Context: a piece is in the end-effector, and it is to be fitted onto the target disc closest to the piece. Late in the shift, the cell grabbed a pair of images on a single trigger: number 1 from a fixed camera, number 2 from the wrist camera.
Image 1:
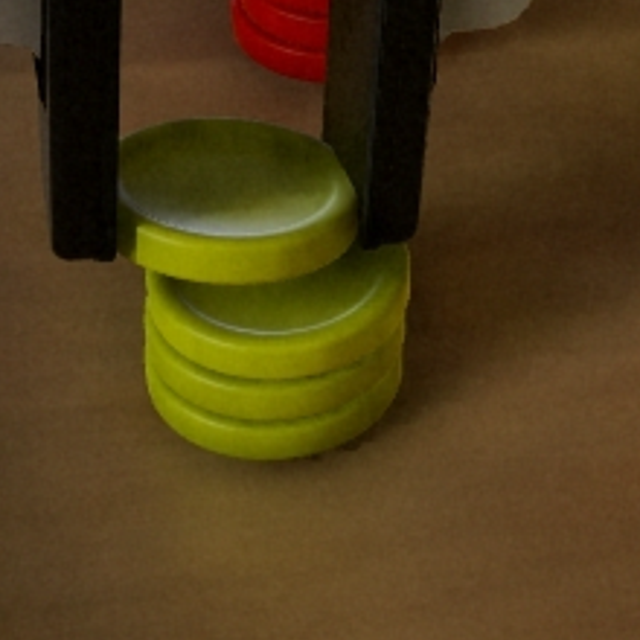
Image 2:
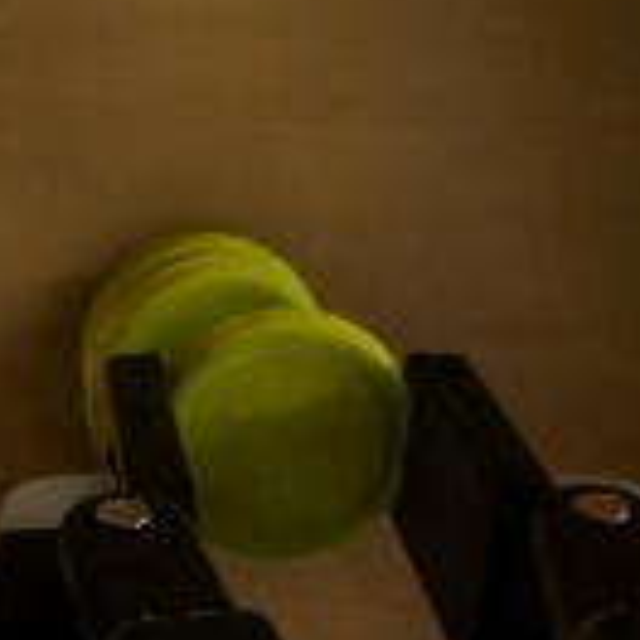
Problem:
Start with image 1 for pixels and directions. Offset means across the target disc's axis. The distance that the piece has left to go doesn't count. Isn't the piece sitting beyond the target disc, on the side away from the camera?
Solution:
Yes
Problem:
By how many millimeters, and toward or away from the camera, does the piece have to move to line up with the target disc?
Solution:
1.3 mm toward the camera.
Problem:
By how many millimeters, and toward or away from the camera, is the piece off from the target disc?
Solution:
1.3 mm away from the camera.
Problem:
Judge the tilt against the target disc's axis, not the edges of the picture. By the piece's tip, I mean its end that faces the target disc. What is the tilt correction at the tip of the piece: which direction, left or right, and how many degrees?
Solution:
Right, 7°
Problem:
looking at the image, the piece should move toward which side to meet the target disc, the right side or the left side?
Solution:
the right side
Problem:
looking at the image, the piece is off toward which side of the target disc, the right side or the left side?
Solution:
the left side
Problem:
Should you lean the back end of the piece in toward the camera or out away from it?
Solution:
toward
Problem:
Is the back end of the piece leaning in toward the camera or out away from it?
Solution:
away
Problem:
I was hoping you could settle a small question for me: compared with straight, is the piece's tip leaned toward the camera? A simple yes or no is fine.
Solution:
Yes
